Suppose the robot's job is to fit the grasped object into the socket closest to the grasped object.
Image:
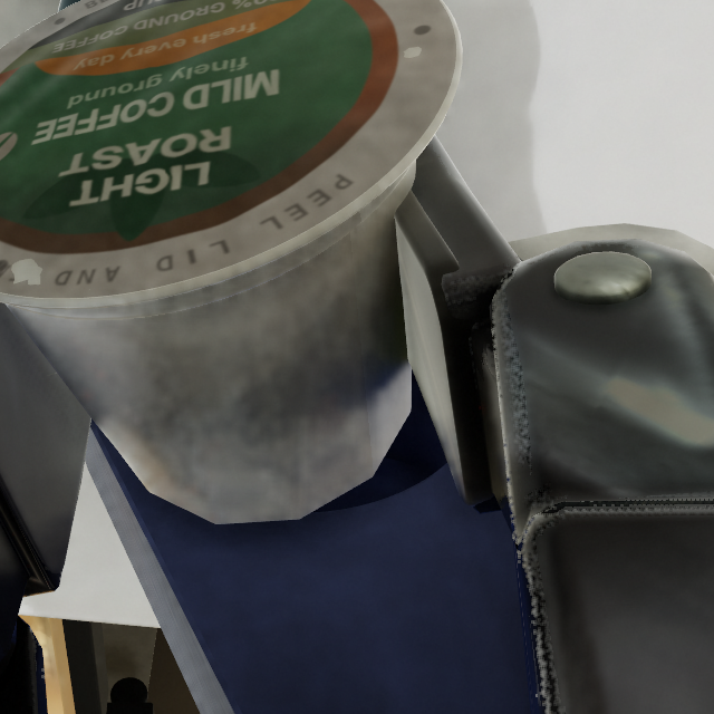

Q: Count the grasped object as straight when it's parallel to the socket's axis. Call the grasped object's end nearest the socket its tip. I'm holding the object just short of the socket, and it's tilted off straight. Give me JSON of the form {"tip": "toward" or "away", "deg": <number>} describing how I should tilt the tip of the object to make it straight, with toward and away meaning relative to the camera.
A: {"tip": "toward", "deg": 15}
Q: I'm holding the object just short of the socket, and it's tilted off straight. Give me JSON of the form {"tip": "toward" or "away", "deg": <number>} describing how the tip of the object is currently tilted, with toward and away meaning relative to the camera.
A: {"tip": "away", "deg": 15}
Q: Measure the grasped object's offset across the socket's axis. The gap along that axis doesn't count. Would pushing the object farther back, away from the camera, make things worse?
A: No
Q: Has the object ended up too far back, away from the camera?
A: No
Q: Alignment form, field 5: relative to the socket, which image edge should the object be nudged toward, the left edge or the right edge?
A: Right edge
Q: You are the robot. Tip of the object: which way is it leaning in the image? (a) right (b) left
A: a
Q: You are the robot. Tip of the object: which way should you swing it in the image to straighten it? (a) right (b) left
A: b
